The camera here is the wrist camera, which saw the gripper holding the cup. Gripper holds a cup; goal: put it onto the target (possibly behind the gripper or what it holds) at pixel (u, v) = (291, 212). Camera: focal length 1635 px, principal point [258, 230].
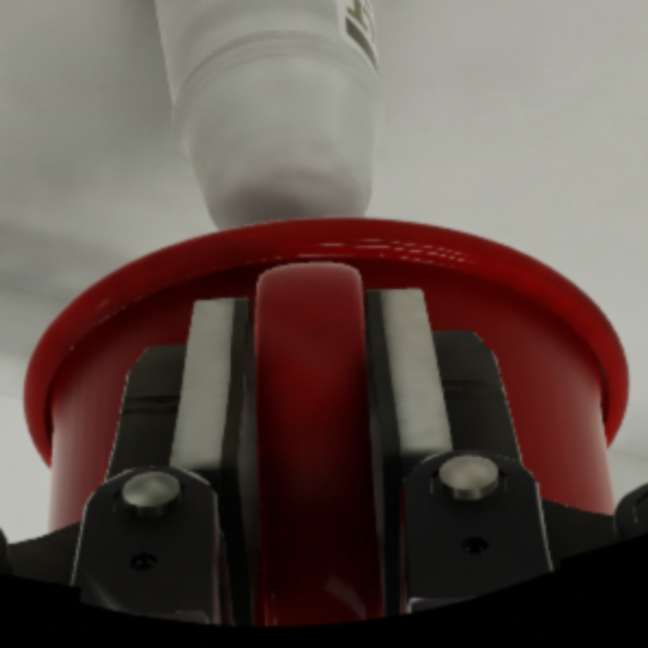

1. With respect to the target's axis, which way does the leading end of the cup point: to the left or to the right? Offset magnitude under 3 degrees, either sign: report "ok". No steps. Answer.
right
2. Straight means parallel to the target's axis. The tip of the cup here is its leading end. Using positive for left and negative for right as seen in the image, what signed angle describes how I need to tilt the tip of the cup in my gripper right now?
3.7°
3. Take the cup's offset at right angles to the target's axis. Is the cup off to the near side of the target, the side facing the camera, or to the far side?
far
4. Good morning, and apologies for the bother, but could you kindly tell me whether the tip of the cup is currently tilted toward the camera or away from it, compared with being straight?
Toward
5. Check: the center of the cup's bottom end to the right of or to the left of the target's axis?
right
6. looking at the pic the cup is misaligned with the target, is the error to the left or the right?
to the right
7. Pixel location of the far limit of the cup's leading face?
[341, 535]
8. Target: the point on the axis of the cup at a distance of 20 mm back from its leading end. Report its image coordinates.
[328, 509]
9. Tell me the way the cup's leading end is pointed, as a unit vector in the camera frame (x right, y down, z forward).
[-0.01, -0.78, 0.63]
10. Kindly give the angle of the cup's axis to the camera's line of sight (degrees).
57.0
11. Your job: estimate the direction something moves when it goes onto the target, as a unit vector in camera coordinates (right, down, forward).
[-0.07, -0.70, 0.71]
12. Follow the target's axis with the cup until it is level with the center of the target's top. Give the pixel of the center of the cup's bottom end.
[304, 236]
